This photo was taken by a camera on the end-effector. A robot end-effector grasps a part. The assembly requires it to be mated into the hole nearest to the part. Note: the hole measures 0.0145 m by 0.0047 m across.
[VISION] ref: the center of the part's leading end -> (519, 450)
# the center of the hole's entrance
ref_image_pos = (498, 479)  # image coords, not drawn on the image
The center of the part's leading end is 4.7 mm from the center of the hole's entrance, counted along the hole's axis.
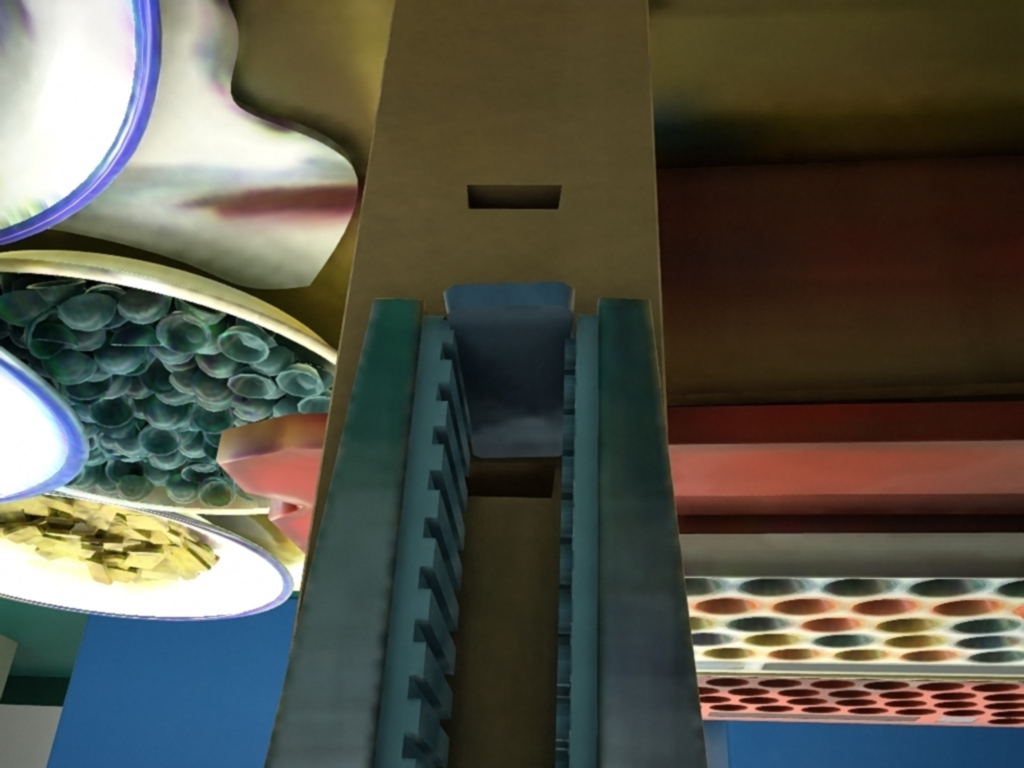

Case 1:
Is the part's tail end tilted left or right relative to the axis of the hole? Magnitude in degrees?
0 degrees
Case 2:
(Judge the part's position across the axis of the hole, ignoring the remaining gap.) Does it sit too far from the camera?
Yes.
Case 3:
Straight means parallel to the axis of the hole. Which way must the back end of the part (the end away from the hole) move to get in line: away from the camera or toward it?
Away from the camera
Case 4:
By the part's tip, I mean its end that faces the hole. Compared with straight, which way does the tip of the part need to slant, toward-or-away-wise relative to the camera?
Toward the camera
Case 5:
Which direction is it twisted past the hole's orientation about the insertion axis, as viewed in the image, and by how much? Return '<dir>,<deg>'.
counterclockwise,3
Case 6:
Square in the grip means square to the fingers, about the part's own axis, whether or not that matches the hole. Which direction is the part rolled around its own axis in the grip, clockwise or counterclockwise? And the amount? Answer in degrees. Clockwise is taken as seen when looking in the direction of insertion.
3 degrees counterclockwise
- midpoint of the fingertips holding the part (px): (513, 389)
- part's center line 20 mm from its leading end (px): (514, 371)
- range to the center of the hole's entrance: 11.7 cm
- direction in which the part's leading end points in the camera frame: [0.04, 0.47, 0.88]
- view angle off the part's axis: 24 degrees
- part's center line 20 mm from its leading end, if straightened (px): (513, 366)
